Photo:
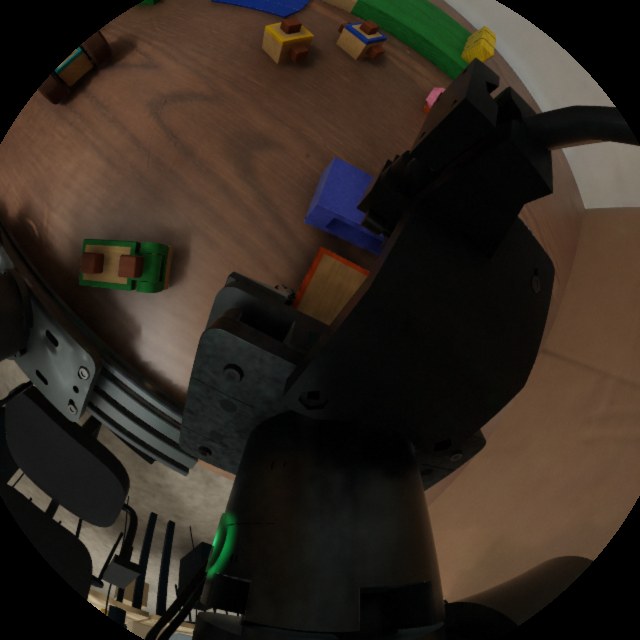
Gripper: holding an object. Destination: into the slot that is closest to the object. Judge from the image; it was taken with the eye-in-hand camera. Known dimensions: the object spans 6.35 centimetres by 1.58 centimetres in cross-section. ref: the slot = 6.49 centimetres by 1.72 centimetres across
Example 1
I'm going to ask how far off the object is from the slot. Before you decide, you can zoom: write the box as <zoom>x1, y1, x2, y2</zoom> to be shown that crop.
<zoom>270, 180, 440, 350</zoom>
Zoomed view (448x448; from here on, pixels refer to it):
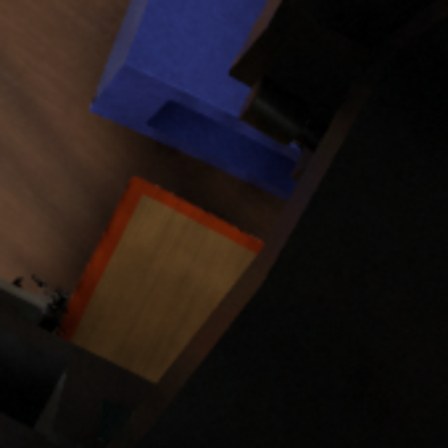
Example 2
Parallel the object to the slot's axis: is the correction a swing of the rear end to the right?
Yes
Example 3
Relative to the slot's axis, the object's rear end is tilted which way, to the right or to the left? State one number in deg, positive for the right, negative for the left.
-9
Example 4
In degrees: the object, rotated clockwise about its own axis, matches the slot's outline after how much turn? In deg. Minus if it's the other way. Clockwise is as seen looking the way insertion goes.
10
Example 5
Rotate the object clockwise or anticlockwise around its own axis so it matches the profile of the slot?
Clockwise
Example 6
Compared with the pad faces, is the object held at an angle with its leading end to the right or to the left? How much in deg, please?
Left, 1 degree
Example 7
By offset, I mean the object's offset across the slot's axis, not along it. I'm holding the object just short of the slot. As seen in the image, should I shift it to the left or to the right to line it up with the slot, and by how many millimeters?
To the right, 1.7 mm
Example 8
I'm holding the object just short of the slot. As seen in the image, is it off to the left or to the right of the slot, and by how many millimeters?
To the left, 1.7 mm
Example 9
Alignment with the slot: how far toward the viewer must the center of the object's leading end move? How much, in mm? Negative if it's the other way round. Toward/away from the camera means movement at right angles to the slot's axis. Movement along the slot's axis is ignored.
2.2
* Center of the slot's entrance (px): [263, 163]
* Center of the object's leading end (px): [238, 239]
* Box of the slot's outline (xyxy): [143, 98, 375, 218]
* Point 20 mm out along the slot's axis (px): [247, 229]
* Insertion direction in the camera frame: [0.28, -0.95, 0.13]
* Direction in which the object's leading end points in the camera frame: [0.42, -0.90, 0.11]
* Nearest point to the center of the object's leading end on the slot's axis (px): [245, 237]
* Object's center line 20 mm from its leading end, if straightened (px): [219, 310]
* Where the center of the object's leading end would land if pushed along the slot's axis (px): [256, 165]
